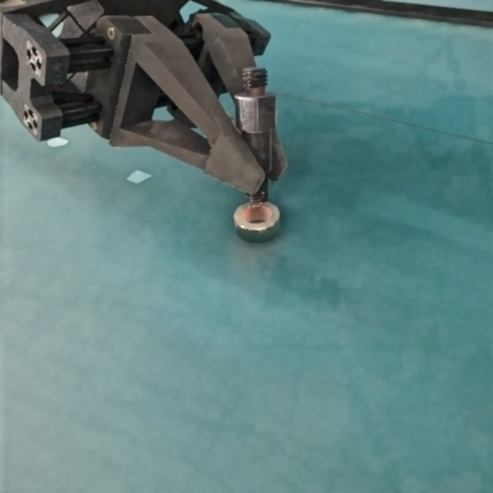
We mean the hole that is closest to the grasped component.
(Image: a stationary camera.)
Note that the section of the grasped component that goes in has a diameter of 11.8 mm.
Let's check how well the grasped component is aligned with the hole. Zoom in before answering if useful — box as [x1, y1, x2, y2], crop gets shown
[190, 110, 310, 230]
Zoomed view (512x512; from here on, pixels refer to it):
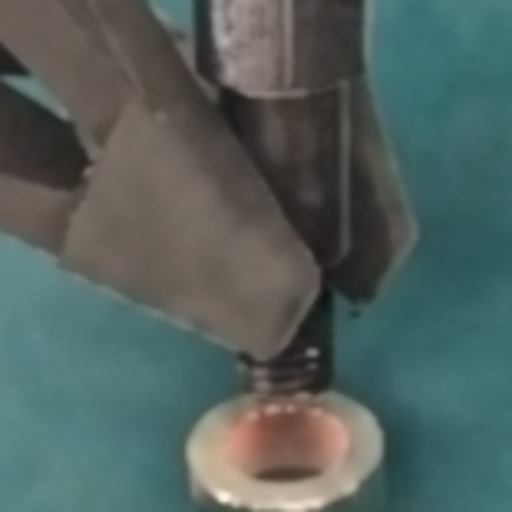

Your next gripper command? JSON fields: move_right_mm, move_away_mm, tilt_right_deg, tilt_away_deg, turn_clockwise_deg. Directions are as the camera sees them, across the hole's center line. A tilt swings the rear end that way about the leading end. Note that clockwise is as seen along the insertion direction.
{"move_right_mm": -0.3, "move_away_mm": -0.2, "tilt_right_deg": -3, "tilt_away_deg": -14, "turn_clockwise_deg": 0}

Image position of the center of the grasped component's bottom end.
(283, 391)

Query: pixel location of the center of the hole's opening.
(285, 444)

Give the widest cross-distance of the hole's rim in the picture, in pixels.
119

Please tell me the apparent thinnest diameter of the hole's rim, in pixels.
75

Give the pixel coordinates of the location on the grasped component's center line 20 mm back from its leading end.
(281, 237)

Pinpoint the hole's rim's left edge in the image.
(225, 448)

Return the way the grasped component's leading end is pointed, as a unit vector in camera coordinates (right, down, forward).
[0.02, 0.87, 0.48]

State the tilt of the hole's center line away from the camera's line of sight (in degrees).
51

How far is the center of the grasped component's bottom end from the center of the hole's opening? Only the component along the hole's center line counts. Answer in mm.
8.4 mm

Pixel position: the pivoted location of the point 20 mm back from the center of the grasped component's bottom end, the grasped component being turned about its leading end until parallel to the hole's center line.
(274, 256)

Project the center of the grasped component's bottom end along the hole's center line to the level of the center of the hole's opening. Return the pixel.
(287, 443)

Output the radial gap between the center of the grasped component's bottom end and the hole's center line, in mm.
0.4
